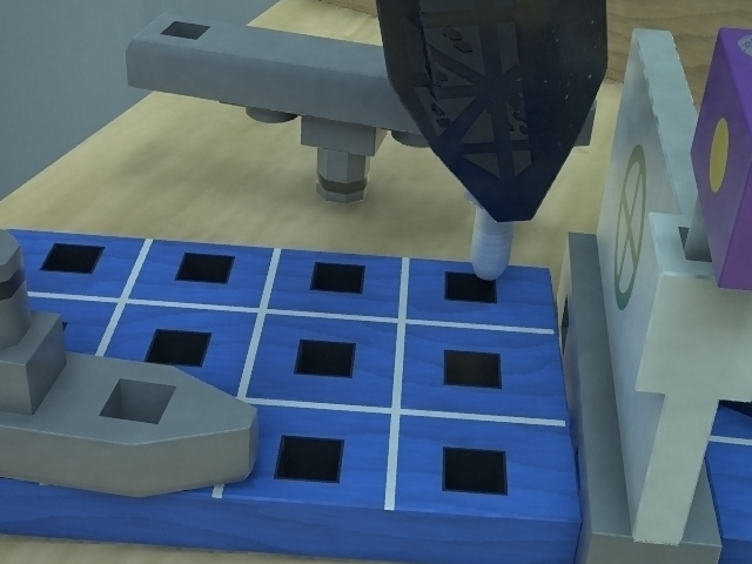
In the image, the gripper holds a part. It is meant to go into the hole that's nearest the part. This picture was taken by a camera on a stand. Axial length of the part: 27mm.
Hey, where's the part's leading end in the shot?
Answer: (487, 273)
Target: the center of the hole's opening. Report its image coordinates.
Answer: (470, 287)
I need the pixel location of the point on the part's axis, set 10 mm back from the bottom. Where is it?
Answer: (494, 223)
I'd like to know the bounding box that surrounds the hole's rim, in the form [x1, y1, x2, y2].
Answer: [446, 272, 494, 302]
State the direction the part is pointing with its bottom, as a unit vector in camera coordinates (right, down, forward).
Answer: [-0.08, 0.81, 0.59]
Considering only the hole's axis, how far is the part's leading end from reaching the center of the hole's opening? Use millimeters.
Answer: 3.0 mm
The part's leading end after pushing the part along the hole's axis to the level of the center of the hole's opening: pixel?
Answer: (485, 289)
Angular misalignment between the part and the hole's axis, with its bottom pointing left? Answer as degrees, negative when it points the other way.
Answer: 1
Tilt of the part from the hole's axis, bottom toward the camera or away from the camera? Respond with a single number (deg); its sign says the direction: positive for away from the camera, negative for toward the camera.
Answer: 4
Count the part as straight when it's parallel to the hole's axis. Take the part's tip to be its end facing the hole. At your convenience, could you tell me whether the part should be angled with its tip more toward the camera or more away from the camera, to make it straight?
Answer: Toward
